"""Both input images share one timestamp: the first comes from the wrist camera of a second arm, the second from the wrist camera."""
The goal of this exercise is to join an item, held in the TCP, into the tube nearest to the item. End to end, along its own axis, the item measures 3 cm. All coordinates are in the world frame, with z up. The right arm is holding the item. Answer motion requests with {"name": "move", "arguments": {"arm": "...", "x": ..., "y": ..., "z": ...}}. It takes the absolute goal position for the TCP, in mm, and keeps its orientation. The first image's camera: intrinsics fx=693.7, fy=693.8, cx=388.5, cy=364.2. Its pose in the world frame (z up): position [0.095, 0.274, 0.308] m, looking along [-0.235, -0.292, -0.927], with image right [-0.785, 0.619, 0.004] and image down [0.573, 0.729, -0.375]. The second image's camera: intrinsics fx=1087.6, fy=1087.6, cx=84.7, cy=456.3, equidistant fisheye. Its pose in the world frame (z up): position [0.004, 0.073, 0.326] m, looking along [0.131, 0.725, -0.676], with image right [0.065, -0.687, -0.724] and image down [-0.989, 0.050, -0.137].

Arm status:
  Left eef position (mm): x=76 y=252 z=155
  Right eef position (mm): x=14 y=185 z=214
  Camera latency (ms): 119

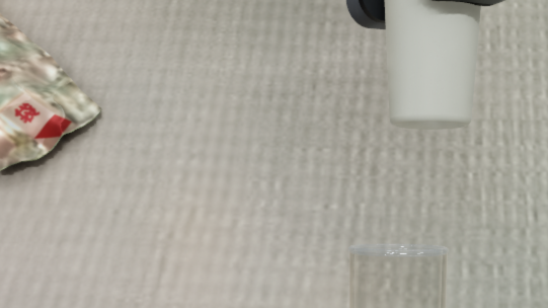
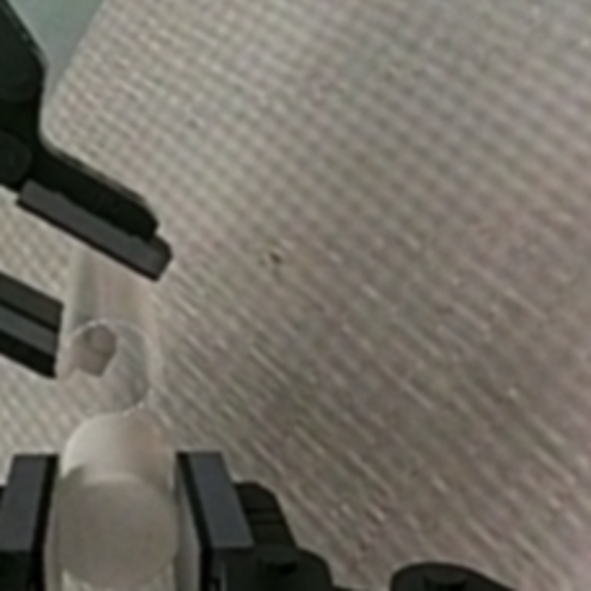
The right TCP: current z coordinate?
214

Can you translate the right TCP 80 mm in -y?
{"name": "move", "arguments": {"arm": "right", "x": 14, "y": 105, "z": 214}}

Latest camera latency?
119 ms
